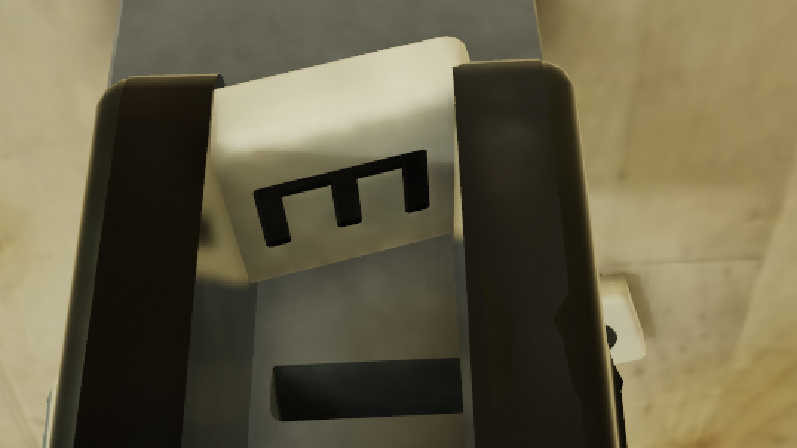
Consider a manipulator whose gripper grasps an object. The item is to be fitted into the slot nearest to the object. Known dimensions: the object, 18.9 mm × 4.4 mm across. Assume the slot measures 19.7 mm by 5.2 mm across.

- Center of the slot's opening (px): (389, 388)
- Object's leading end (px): (343, 236)
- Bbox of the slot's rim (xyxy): [269, 355, 511, 422]
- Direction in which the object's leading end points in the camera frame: [0.03, 0.56, 0.83]
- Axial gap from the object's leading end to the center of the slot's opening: 21.4 mm
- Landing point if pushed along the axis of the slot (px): (356, 389)
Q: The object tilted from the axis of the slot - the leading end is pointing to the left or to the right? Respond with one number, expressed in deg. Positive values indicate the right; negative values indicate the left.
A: 1
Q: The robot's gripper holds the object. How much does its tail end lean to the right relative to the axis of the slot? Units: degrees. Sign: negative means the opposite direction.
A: -1
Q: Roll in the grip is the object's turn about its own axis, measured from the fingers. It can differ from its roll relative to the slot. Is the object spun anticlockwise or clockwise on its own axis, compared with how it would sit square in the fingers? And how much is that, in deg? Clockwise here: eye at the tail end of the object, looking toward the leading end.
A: 13° anticlockwise
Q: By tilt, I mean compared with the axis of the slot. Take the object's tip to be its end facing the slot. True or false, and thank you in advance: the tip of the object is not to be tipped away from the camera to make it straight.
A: True
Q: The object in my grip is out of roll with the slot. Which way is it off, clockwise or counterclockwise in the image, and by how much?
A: Counterclockwise, by 12°.
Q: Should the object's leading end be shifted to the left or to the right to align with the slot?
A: Right
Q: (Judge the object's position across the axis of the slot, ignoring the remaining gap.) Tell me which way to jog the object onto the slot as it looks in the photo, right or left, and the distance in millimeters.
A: Right, 2.8 millimeters
